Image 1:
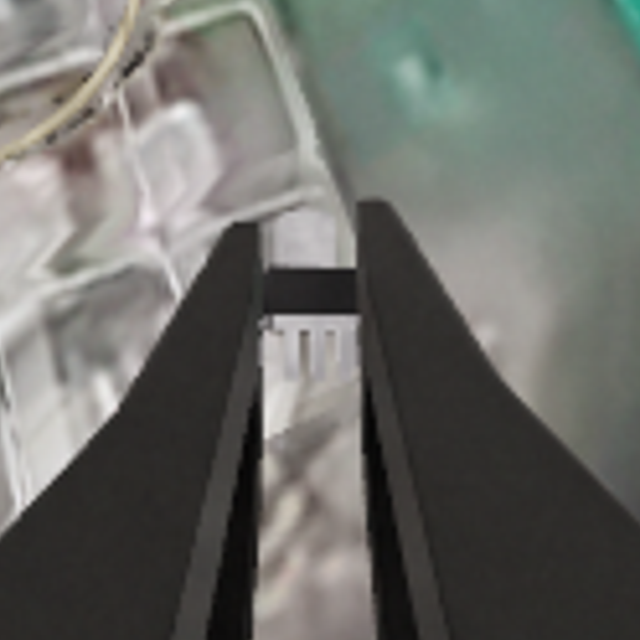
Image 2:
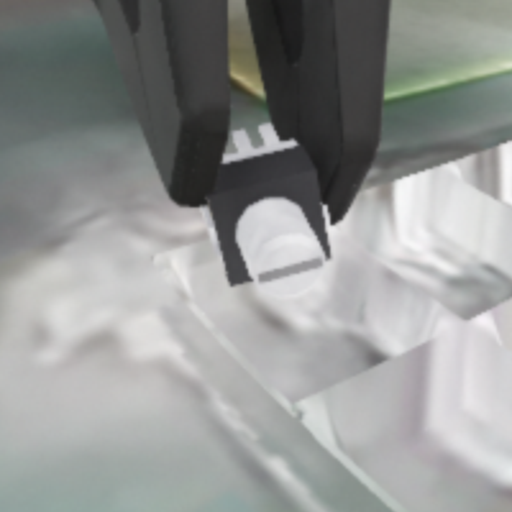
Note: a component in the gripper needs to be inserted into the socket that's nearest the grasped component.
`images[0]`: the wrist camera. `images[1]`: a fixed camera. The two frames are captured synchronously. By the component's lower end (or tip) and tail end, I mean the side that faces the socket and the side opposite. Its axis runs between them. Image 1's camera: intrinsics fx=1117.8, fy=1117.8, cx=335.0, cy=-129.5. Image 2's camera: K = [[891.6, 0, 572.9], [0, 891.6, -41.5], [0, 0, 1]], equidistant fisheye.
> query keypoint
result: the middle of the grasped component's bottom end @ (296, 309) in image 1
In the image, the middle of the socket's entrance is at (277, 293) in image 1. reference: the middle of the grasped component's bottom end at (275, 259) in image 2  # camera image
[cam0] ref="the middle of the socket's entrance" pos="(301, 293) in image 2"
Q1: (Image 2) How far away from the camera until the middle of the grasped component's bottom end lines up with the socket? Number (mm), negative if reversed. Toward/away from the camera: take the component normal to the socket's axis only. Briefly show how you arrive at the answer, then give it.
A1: Lower end at (275, 259), socket at (301, 293)
Gap along the axis ≈ 2.7 mm
Pushed straight in, it lands at (275, 283)
Its miss has a component of 9.2 px away from the camera
Scale that way ≈ 6.14 px/mm
Offset = 9.2 / 6.14 = 1.5 mm
Answer: -1.5
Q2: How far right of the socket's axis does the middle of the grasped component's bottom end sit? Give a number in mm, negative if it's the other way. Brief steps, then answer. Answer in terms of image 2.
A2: Lower end at (275, 259), socket at (301, 293)
Gap along the axis ≈ 2.7 mm
Pushed straight in, it lands at (275, 283)
Its miss has a component of 26.8 px left
Scale that way ≈ 10.9 px/mm
Offset = 26.8 / 10.9 = 2.5 mm
Answer: -2.5
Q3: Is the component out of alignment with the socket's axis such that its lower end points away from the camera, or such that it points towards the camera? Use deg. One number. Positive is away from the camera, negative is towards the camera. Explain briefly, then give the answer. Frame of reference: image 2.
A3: Lower end at (275, 259)
10 mm back along its center line: (255, 165)
If it were straight, that would be at (276, 161)
The difference has a component of 3.8 px towards the camera
At about 5.26 px/mm, that's 3.8 / 5.26 = 0.7 mm
Its tail end leans asin(0.7 / 10) = 4° that way, so its lower end points away from the camera
Answer: 4
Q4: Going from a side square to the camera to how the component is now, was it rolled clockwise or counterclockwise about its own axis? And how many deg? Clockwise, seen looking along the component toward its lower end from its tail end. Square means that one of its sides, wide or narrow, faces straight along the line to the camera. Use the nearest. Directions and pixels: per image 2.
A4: 7 deg counterclockwise
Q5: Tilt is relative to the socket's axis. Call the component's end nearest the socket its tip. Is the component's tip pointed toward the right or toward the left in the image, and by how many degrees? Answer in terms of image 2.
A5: Toward the right, 10°
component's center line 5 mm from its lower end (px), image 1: (307, 300)
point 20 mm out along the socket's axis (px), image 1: (281, 254)
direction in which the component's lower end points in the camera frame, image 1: [-0.25, 0.52, 0.82]
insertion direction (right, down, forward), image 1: [-0.06, 0.51, 0.86]
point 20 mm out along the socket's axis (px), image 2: (308, 90)
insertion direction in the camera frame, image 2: [-0.14, 0.97, 0.20]
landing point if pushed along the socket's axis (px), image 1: (295, 313)
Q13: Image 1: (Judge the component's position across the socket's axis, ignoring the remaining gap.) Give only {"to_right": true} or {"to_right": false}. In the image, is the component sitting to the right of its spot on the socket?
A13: {"to_right": true}
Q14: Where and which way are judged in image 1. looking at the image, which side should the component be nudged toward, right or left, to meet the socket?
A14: left
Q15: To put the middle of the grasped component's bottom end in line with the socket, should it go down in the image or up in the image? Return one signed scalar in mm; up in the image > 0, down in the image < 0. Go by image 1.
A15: 2.0
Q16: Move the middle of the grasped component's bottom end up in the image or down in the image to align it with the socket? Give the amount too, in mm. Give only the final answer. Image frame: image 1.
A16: 2.0 mm up
